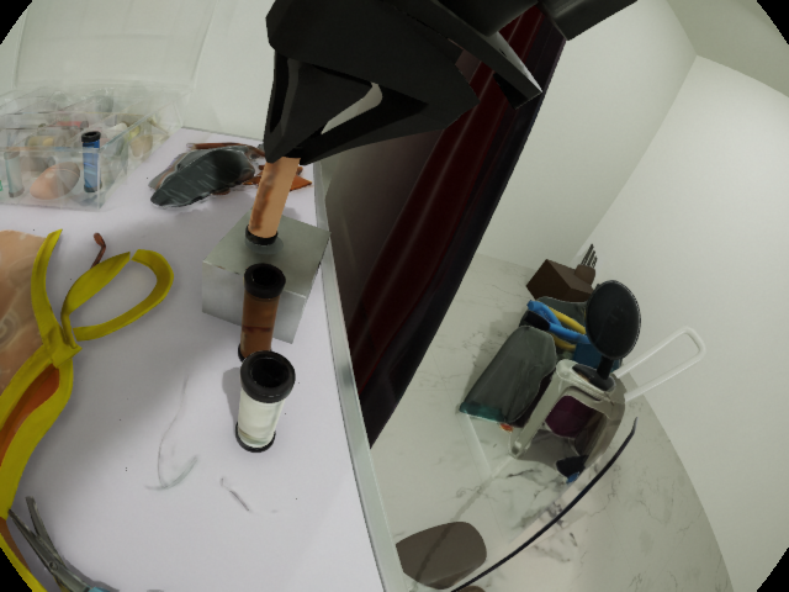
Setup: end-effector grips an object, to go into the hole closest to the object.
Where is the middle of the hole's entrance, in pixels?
(264, 242)
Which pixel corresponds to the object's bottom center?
(260, 236)
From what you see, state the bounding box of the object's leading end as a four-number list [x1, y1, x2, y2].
[244, 228, 276, 246]
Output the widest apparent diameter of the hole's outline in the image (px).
39 px
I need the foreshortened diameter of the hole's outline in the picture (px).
22 px
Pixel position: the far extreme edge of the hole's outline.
(266, 231)
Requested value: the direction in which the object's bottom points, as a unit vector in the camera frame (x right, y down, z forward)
[-0.40, 0.74, 0.54]
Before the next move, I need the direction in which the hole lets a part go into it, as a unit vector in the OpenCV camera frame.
[-0.39, 0.72, 0.58]
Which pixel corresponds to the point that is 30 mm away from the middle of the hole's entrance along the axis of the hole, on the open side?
(274, 196)
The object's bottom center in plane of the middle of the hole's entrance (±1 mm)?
No
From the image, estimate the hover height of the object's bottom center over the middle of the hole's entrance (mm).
5 mm
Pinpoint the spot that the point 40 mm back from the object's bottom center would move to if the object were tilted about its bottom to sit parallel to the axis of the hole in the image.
(275, 171)
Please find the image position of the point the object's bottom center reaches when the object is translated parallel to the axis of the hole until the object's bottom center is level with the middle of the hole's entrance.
(259, 243)
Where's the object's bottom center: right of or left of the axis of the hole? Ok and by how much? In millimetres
Left, 3 mm
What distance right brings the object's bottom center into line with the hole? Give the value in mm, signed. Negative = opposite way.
3
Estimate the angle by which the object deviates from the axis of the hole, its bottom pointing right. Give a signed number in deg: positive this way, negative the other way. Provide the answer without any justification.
-1.0
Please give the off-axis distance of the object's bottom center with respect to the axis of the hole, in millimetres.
4 mm
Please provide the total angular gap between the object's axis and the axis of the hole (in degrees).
2.2°
